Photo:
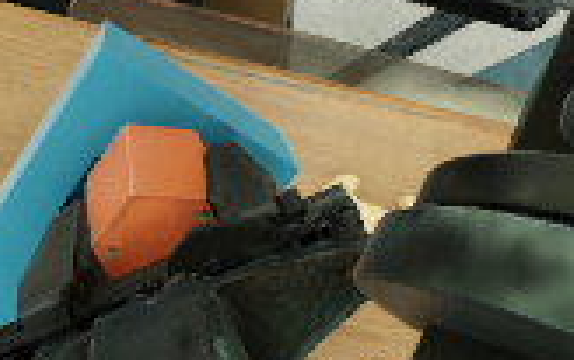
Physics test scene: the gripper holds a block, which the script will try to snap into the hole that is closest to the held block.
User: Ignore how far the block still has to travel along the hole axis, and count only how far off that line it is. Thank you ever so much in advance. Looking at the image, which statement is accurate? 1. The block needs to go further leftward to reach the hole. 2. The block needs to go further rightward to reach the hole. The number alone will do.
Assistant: 1
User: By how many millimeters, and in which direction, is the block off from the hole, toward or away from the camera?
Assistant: 15 mm toward the camera
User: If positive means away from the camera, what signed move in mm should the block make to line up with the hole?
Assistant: +15 mm
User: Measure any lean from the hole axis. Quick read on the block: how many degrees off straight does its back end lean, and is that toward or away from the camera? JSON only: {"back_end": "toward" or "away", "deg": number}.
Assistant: {"back_end": "away", "deg": 6}
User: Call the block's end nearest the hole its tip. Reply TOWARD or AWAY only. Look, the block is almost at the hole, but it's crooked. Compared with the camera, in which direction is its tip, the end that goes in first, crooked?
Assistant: TOWARD
